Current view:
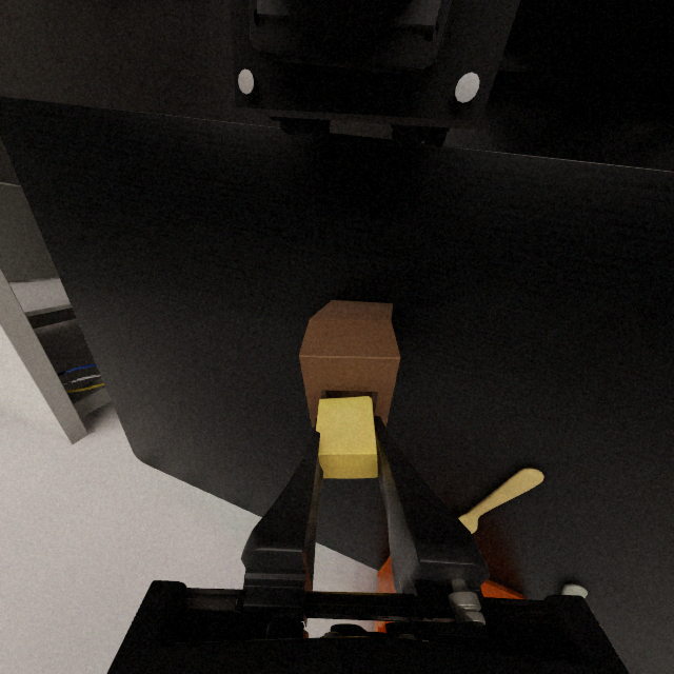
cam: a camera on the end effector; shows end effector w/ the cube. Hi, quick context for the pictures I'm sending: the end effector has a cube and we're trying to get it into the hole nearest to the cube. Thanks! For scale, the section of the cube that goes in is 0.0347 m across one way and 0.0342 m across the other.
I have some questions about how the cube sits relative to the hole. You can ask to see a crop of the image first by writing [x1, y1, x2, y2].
[310, 320, 440, 450]
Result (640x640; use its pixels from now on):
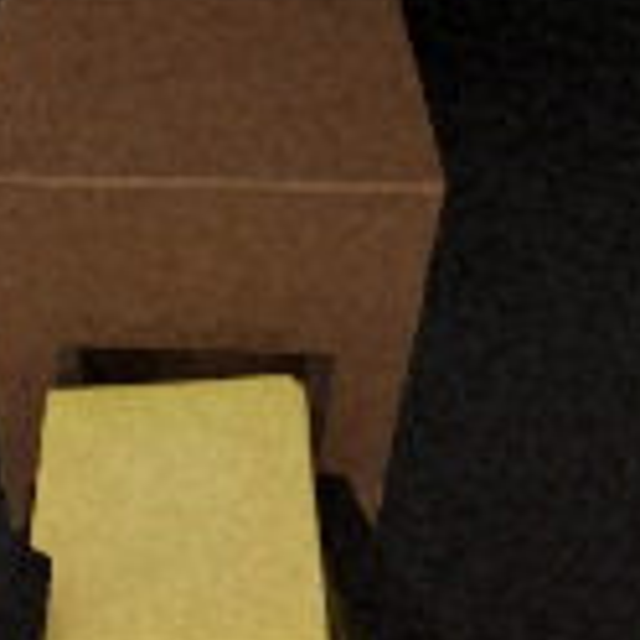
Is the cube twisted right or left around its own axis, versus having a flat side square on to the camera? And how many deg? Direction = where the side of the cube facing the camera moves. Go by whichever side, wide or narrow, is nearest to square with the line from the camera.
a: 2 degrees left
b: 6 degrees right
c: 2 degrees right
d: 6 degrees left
d
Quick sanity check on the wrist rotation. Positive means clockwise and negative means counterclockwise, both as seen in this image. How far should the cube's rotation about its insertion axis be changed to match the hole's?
7°
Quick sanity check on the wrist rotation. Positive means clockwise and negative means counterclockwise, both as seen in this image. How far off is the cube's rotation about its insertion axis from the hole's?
-7°
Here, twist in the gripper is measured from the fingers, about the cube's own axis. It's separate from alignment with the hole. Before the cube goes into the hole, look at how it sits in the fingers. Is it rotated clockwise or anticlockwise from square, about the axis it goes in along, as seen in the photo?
It's rotated anticlockwise from square.
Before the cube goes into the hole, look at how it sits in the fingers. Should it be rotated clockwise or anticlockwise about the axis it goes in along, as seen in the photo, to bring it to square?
It should be rotated clockwise.
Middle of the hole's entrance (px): (191, 432)
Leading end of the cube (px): (187, 453)
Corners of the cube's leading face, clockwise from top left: (44, 387), (303, 370), (313, 511), (88, 523)
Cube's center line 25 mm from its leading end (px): (189, 636)
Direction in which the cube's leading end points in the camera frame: [0.03, -0.62, 0.79]
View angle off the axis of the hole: 56 degrees
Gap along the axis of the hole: 4.5 mm
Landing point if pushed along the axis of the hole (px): (187, 425)
